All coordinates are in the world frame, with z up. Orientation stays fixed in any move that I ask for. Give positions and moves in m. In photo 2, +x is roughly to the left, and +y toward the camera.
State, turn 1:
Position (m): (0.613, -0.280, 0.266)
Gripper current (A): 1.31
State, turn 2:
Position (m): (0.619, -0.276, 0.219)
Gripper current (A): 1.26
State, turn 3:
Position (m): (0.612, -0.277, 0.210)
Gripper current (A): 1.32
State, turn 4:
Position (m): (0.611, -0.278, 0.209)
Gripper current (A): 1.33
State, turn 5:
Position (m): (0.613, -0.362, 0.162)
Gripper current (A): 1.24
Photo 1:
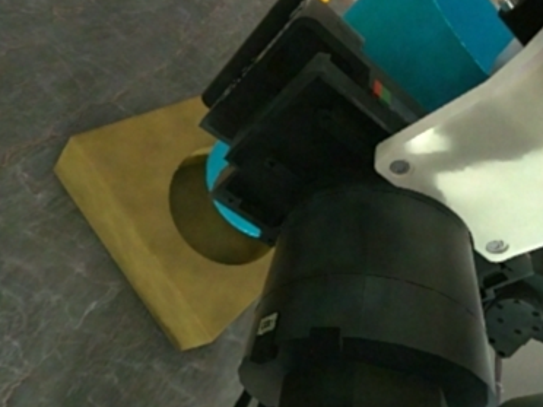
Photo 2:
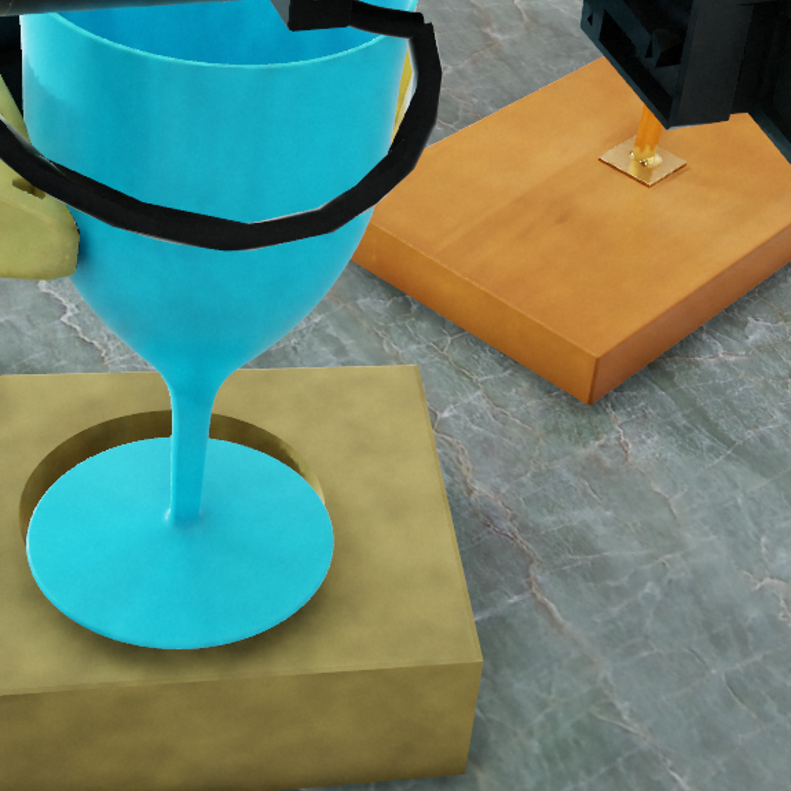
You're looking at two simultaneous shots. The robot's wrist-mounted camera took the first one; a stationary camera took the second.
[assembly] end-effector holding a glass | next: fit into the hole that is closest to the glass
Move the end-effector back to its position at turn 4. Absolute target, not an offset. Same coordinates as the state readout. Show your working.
Now at (0.613, -0.362, 0.162)
Move by (-0.002, 0.084, 0.047)
x: 0.613 - 0.002 = 0.611
y: -0.362 + 0.084 = -0.278
z: 0.162 + 0.047 = 0.209
Final answer: (0.611, -0.278, 0.209)
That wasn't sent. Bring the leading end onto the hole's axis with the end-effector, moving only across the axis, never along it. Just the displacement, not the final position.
(0.005, -0.021, 0.000)
